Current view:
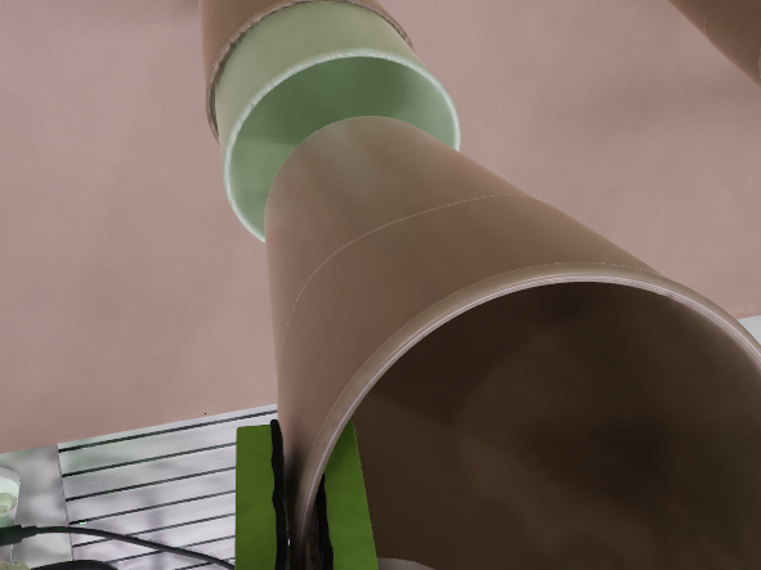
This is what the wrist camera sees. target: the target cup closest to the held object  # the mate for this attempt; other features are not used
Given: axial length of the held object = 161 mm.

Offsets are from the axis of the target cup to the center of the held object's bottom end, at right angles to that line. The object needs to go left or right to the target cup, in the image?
Right
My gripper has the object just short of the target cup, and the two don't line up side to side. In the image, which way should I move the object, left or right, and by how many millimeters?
Right, 1.2 mm
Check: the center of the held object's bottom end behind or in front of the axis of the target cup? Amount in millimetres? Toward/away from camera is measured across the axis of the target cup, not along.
4.9 mm in front
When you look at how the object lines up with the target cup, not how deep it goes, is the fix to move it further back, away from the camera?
Yes
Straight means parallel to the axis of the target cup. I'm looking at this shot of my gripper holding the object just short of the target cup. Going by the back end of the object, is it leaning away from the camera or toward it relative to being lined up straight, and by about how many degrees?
Toward the camera, 19.4°
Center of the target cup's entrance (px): [345, 159]
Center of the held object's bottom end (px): [365, 215]
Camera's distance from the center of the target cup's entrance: 35.4 cm
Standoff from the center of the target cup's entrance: 37.1 mm
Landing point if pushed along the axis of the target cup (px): [338, 150]
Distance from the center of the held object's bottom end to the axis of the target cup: 5.1 mm
